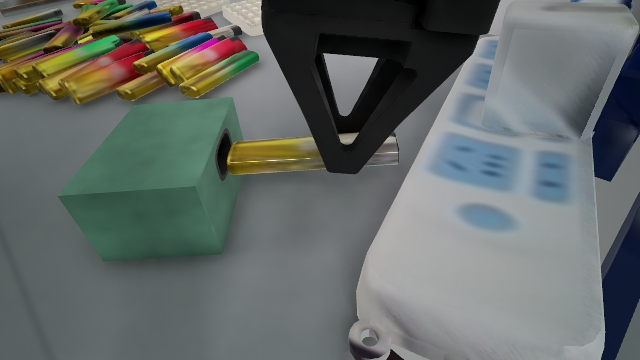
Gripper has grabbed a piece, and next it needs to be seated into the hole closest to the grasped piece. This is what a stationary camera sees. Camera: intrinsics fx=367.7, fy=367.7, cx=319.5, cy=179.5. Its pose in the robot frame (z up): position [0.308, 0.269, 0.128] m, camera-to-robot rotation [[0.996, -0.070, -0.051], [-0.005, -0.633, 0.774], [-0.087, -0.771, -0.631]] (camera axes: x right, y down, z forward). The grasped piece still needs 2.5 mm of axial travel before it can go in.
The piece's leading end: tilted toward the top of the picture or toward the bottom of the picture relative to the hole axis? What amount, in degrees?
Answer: 0°
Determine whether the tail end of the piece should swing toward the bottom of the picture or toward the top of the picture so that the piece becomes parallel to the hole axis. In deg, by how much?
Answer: 0°
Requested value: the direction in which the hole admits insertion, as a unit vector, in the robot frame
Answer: [-1.00, 0.00, 0.00]
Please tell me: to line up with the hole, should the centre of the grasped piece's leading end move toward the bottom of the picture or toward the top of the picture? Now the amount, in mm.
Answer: 2 mm up
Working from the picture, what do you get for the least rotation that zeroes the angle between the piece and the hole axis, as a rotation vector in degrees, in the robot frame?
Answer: [0, 0, 1]
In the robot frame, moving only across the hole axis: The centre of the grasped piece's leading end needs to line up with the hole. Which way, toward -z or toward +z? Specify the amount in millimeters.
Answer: 3 mm +z
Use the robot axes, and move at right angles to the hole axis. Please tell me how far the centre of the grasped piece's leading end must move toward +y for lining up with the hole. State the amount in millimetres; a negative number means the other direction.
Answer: 0
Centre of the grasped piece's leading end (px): [231, 157]
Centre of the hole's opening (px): [224, 153]
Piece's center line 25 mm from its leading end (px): [281, 154]
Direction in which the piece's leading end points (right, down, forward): [-1.00, 0.06, 0.07]
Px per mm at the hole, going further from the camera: 0.6
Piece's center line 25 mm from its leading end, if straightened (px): [281, 154]
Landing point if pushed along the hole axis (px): [226, 158]
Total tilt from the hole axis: 1°
